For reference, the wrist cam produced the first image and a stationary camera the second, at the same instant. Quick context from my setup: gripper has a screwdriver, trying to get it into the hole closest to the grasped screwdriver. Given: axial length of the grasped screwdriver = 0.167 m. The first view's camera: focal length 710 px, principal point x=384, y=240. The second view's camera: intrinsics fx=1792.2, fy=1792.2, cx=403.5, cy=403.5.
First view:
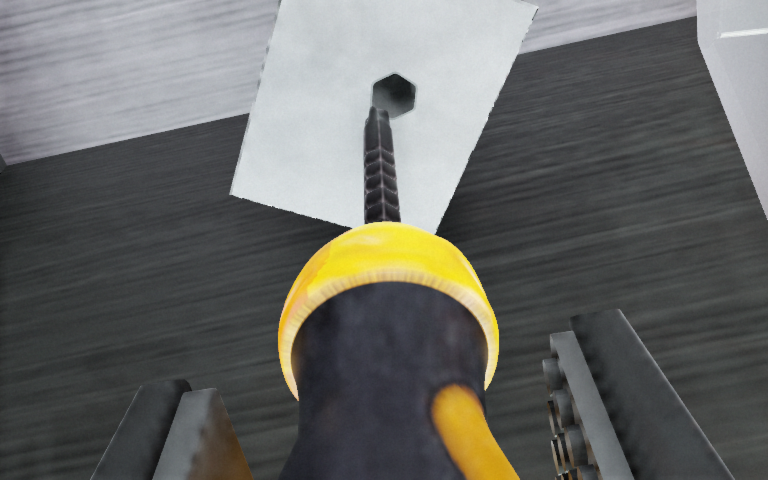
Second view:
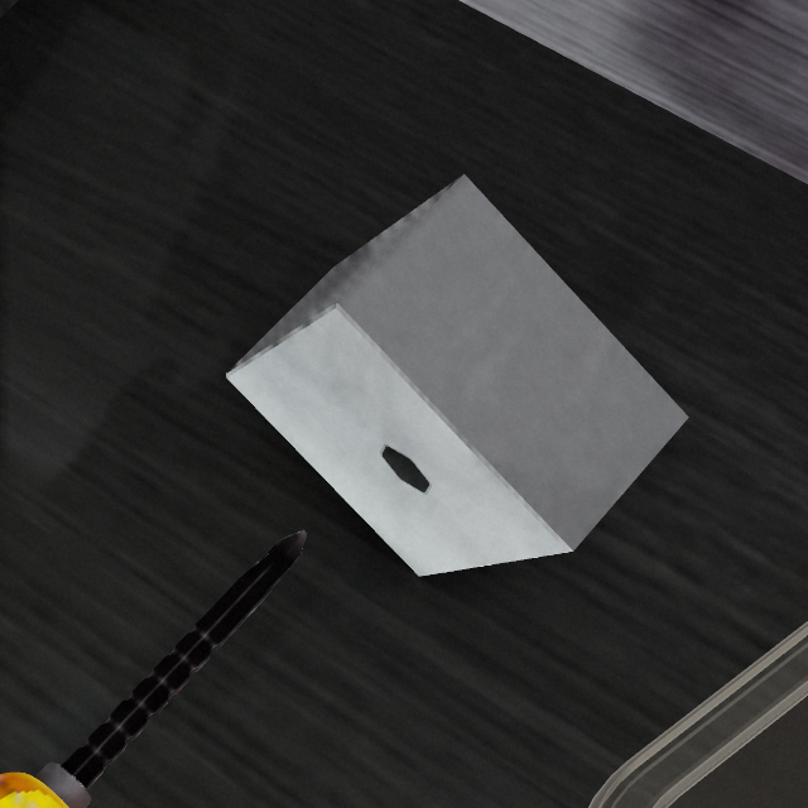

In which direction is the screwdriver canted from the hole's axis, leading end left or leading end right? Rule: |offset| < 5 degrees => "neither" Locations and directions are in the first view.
neither

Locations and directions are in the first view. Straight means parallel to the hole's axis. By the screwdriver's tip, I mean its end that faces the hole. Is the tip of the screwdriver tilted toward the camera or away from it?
away

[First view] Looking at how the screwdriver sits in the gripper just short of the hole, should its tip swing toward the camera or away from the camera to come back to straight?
Its tip should swing 3.1° toward the camera.

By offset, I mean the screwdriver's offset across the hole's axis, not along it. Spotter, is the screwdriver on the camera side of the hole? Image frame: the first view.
Yes
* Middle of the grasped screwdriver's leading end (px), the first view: x=376, y=110
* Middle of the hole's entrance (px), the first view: x=393, y=96
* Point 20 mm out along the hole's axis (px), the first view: x=396, y=132
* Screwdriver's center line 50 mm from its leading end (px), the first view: x=383, y=229
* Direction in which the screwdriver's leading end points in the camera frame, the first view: [-0.03, -0.52, 0.86]
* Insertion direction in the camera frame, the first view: [-0.02, -0.56, 0.83]
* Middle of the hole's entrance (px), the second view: x=405, y=469
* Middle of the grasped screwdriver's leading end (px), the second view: x=304, y=531
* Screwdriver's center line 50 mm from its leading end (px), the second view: x=100, y=749
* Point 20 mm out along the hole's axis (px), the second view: x=331, y=549
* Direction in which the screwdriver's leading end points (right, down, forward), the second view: [0.63, -0.67, 0.40]
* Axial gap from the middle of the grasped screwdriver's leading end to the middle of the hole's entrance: 23 mm
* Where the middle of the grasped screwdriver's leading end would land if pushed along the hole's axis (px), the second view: x=390, y=440
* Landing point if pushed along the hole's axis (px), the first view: x=375, y=70
